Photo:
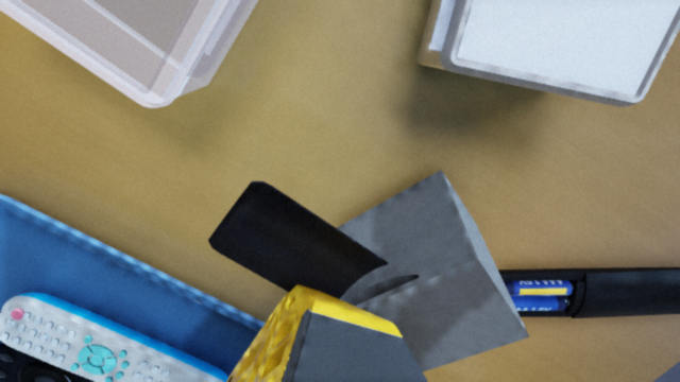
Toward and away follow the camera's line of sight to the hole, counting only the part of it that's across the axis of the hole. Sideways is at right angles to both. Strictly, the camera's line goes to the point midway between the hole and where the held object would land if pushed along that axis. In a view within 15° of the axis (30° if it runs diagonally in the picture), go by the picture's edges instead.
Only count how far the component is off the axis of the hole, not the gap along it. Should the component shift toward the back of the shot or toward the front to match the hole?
Toward the front
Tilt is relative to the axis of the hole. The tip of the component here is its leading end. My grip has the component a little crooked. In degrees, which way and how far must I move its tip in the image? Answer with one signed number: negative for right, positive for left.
16.8°
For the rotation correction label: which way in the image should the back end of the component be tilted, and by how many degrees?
Right, 16.8°
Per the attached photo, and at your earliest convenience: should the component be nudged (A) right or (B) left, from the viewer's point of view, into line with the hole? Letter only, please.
A
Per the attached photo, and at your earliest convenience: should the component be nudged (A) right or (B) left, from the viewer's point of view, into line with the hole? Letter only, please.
A
